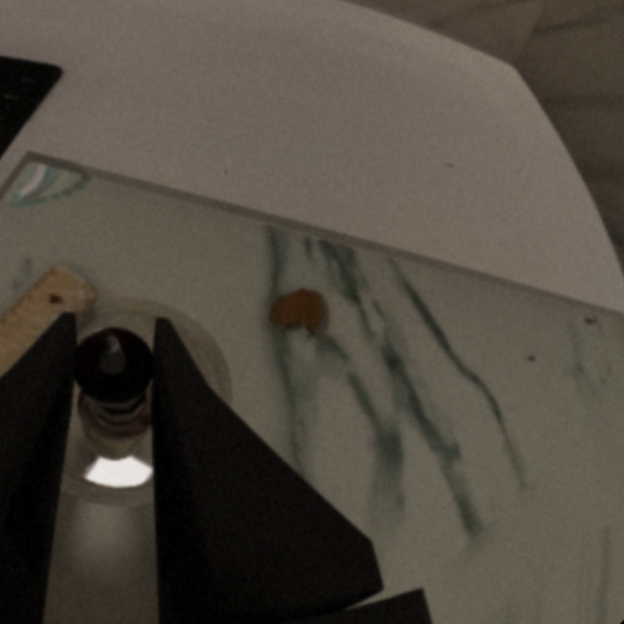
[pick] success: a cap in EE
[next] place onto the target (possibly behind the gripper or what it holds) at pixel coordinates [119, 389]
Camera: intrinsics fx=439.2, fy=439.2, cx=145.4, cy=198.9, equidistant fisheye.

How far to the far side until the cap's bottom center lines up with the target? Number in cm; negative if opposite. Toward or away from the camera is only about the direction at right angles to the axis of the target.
-0.40

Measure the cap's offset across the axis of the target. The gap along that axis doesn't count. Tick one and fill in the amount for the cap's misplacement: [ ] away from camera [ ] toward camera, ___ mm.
Away from camera, 4.0 mm

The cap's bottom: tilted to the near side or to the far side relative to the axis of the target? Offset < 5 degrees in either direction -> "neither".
far side

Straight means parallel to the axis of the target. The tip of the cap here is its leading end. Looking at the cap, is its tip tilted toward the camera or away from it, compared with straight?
away

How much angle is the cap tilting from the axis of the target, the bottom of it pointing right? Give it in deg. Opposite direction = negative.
1

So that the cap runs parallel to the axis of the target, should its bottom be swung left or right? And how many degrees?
left, 1 degree

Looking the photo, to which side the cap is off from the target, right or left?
Left

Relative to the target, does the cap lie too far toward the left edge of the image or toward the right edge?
It lies too far toward the left edge.

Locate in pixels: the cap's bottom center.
[114, 371]

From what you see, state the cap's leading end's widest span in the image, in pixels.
73 px

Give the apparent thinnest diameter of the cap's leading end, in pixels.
70 px

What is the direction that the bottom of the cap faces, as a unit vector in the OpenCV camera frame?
[-0.05, 0.50, 0.87]

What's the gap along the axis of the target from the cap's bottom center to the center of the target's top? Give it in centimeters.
0.41 cm

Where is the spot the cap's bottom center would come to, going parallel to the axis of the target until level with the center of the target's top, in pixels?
[113, 376]

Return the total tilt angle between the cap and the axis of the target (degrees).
11 degrees
